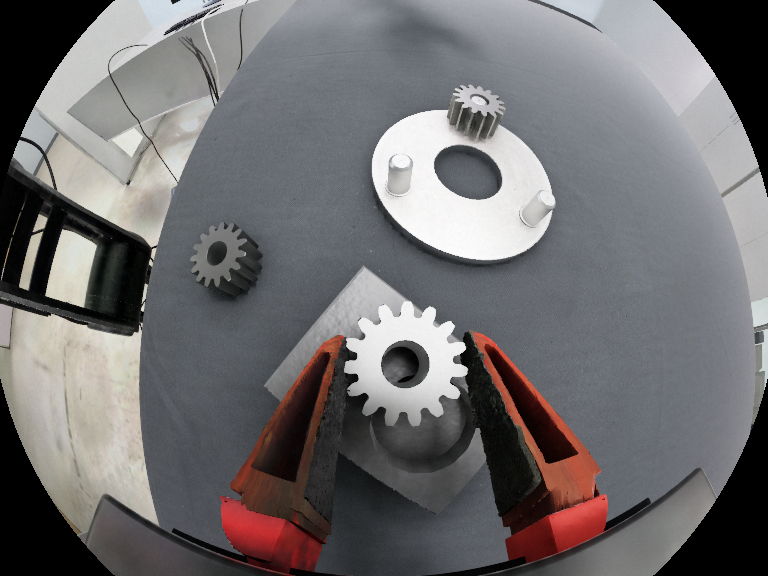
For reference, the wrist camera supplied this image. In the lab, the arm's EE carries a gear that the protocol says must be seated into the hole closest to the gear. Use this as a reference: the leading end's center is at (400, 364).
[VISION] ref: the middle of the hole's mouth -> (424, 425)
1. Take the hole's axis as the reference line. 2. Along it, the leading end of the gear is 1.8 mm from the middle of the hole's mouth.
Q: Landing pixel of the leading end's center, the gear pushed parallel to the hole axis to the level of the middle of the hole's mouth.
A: (400, 364)
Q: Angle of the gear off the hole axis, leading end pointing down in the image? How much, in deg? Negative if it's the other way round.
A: +2
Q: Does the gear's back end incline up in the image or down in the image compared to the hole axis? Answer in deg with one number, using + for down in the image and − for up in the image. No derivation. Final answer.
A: -2
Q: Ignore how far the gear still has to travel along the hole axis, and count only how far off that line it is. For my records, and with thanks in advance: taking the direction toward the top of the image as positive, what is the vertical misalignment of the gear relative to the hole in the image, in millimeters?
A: +27.0 mm
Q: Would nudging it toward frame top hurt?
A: Yes
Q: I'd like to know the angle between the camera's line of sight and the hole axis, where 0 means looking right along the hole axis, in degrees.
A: 17 degrees
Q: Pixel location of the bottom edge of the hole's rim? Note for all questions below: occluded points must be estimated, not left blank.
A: (423, 473)
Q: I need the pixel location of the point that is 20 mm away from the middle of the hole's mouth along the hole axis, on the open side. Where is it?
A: (432, 438)
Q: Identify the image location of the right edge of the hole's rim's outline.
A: (476, 421)
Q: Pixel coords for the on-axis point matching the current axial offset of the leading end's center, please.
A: (425, 426)
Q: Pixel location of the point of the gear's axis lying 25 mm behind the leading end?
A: (405, 364)
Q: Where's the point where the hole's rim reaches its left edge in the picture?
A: (369, 426)
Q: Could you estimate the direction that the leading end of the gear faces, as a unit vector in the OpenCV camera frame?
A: [0.00, 0.28, 0.96]
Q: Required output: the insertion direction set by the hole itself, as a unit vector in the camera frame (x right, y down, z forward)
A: [0.00, 0.25, 0.97]
